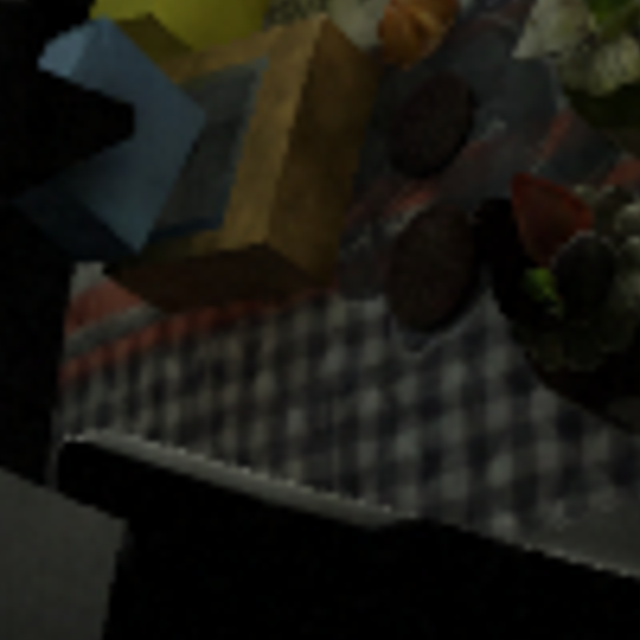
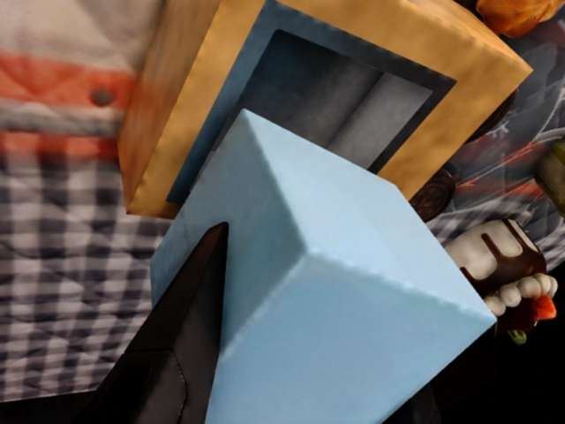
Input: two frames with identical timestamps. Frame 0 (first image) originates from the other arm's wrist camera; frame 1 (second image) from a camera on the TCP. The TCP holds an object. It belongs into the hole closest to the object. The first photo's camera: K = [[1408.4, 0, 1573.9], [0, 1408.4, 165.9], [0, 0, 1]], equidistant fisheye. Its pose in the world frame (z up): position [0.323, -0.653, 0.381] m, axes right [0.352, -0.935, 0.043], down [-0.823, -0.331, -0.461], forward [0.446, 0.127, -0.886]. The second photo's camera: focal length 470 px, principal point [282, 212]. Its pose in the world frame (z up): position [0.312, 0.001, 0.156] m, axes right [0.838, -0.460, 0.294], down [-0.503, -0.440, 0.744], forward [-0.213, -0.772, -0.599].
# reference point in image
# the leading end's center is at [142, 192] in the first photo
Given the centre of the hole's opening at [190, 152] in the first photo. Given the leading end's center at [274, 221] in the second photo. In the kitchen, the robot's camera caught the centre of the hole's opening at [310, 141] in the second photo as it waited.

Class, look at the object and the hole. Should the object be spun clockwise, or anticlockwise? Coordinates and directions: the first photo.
anticlockwise
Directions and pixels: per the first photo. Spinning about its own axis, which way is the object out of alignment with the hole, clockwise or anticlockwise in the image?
It's out clockwise.
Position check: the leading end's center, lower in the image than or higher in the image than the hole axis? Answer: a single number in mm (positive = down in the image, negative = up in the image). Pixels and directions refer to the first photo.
24.1
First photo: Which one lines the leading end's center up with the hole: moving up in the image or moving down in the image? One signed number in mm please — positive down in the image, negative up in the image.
-24.1
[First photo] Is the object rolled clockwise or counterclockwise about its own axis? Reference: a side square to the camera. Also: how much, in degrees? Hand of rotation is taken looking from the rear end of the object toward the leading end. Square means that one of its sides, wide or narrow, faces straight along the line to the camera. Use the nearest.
Counterclockwise, 21°
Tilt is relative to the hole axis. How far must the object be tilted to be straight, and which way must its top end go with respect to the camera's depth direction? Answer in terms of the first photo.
12 degrees, top end toward the camera
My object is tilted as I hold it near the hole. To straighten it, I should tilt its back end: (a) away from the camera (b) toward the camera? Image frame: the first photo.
b
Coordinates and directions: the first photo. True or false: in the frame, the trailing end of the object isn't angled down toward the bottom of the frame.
True
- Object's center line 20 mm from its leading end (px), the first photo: [108, 160]
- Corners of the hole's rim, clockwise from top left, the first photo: [167, 96], [256, 70], [218, 214], [129, 234]
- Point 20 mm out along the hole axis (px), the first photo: [158, 127]
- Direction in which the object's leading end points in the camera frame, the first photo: [0.14, 0.58, 0.80]
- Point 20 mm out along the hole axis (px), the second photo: [332, 184]
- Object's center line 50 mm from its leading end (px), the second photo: [320, 342]
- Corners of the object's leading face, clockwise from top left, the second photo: [243, 105], [394, 183], [295, 302], [147, 260]
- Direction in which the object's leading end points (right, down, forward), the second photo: [-0.25, -0.59, 0.77]
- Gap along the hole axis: 15.2 mm
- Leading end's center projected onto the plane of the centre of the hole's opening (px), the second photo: [261, 188]
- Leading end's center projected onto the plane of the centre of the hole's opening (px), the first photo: [167, 210]
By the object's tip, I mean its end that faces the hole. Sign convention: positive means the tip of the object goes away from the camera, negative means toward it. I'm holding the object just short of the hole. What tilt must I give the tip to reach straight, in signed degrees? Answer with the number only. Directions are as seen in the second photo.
-13
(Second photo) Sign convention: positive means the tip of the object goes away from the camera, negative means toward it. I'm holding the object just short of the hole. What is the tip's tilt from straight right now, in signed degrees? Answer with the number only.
13
